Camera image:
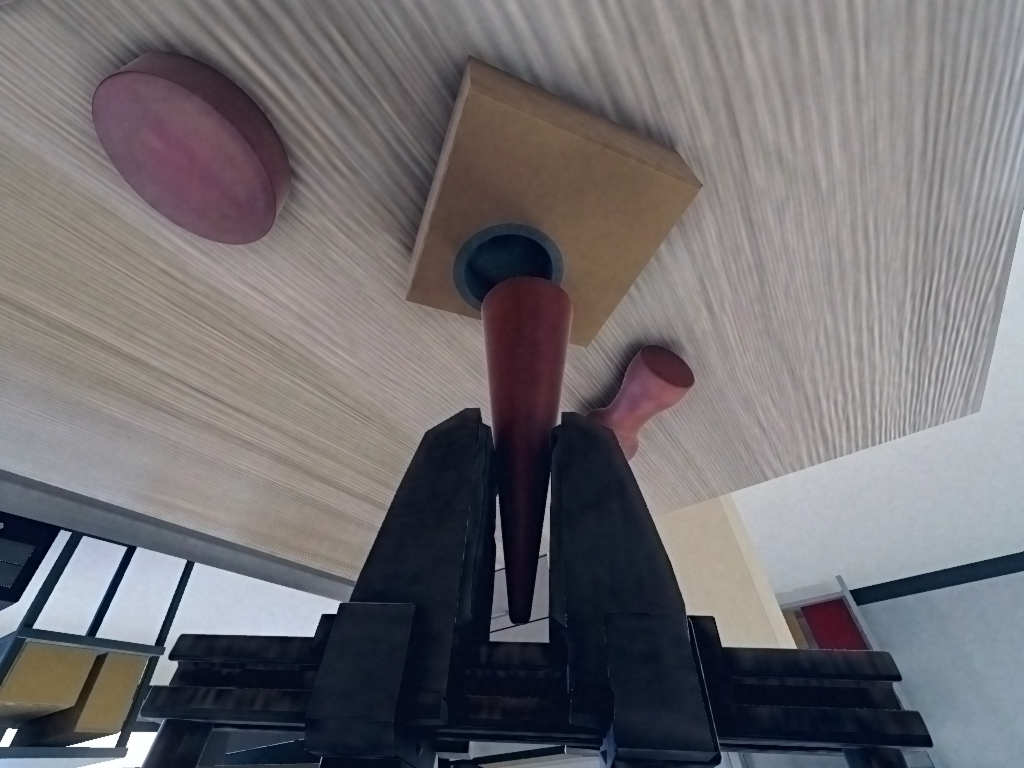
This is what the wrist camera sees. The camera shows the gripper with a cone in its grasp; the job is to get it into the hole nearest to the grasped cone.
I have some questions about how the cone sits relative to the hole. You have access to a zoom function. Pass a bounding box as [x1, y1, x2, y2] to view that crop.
[200, 70, 780, 650]
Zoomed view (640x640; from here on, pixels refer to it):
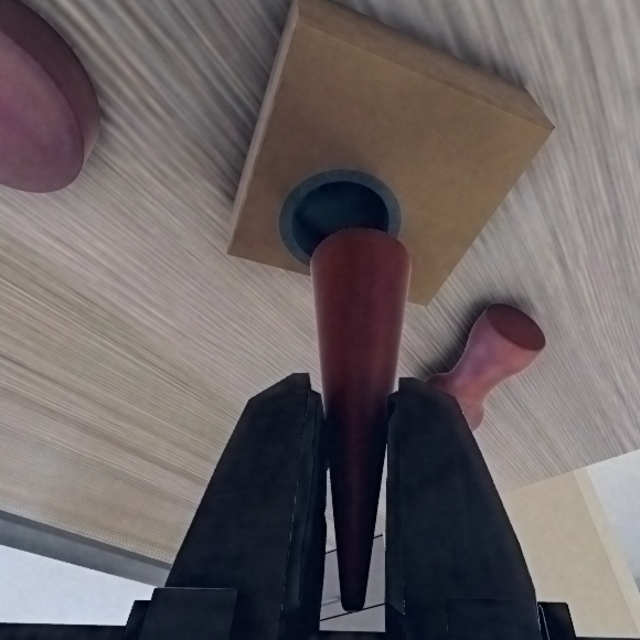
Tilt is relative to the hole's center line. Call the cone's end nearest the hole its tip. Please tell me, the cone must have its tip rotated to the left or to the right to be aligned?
To the left.
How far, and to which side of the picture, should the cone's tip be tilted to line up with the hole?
6° to the left
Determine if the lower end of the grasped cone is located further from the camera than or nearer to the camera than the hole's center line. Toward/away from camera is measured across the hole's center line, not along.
Further
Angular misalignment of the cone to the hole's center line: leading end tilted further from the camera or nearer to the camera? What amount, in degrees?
3 deg nearer
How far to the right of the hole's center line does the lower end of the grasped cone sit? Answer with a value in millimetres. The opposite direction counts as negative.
+4
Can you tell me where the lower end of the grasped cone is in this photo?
(360, 266)
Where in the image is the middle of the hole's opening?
(340, 225)
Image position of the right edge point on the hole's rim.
(389, 218)
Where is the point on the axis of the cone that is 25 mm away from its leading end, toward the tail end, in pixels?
(359, 349)
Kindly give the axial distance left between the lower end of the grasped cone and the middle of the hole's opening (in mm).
16
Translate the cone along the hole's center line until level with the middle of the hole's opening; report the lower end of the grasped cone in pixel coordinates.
(354, 226)
